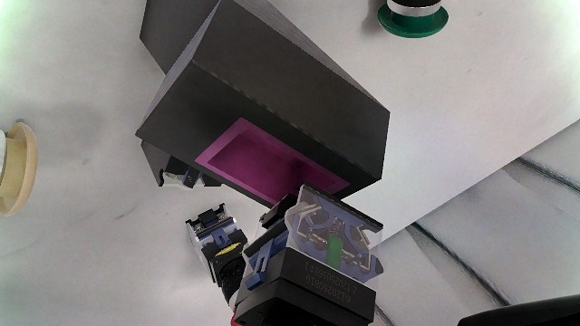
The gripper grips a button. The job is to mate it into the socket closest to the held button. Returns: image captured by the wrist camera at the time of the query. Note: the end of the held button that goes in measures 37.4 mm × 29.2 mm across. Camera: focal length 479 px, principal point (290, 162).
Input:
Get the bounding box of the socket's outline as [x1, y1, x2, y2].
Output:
[206, 127, 337, 208]

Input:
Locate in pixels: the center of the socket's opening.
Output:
(270, 172)

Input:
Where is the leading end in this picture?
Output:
(319, 220)

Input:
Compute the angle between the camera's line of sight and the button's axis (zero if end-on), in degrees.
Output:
55°

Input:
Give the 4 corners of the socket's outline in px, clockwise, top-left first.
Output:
(206, 162), (246, 127), (337, 182), (289, 208)

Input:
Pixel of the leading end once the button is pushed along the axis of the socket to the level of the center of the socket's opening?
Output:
(327, 184)

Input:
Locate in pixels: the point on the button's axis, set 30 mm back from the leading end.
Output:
(303, 301)

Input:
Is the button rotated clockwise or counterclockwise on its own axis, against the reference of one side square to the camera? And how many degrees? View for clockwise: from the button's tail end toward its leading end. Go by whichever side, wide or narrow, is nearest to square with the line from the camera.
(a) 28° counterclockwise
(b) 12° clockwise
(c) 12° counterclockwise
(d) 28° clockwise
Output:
d

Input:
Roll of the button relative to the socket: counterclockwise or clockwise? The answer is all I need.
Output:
counterclockwise

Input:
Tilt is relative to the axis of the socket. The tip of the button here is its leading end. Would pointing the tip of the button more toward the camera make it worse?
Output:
No

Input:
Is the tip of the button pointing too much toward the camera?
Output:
No

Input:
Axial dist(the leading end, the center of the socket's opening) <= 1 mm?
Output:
no

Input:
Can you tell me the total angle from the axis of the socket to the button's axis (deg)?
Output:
6°
